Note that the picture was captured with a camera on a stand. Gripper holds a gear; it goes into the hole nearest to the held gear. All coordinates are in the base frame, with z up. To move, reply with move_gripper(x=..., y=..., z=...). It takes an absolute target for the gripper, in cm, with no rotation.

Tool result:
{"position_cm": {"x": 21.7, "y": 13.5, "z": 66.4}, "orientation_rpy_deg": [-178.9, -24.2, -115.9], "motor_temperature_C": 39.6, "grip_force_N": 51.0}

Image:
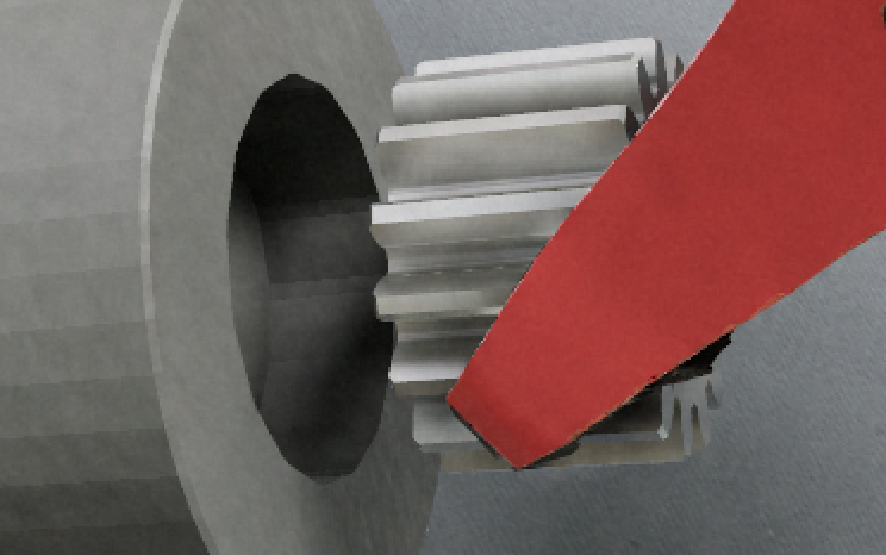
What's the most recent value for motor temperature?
39.6 C

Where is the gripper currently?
{"x": 21.7, "y": 13.5, "z": 66.4}
